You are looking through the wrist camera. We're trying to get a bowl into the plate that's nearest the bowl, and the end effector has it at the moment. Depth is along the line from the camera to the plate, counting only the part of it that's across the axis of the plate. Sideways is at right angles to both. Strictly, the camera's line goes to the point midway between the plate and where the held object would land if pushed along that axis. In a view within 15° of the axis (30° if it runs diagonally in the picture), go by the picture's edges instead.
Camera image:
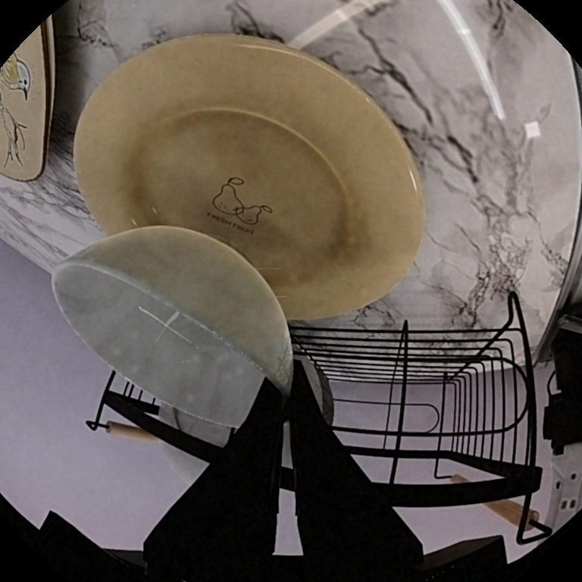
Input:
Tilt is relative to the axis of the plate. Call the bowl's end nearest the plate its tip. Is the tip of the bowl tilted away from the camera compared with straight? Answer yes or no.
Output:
yes
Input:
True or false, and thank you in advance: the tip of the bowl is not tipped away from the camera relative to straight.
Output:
False
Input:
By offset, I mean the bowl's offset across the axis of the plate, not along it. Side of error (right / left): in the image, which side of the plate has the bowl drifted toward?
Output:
Right
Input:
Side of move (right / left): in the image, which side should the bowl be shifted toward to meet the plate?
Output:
Left
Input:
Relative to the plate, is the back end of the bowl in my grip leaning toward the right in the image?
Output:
No
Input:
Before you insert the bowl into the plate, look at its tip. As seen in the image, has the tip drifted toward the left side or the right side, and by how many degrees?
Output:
The right side, 9 degrees
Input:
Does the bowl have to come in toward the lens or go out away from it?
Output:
in
